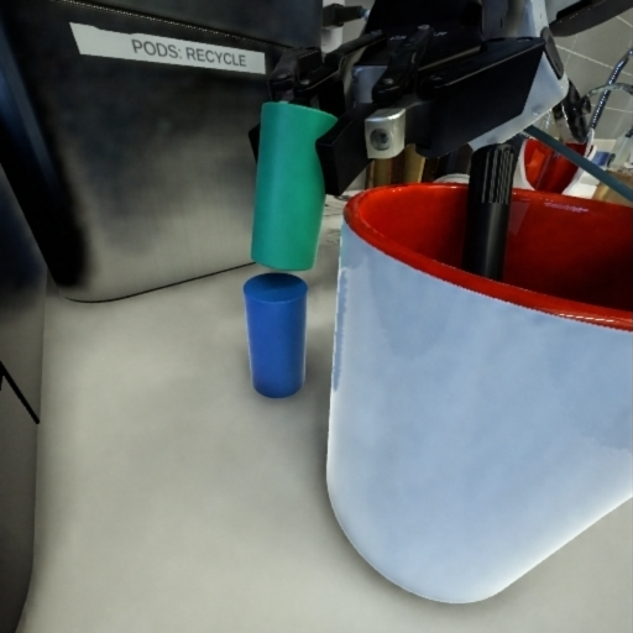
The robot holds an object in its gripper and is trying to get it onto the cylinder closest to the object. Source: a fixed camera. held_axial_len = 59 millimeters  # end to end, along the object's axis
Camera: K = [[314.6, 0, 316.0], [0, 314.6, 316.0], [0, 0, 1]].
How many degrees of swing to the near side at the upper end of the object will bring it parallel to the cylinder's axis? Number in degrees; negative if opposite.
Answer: 8
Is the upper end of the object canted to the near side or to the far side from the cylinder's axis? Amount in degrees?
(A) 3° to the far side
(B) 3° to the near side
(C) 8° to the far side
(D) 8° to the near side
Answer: C
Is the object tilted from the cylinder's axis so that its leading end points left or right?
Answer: Left
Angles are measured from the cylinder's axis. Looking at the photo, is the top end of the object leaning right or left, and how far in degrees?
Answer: Right, 7°
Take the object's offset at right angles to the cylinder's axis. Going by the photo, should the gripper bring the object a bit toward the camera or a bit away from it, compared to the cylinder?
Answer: A bit toward the camera, 5.9 mm.
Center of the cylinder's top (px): [275, 285]
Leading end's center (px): [282, 261]
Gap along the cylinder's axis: 9.5 mm
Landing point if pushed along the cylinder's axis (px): [283, 280]
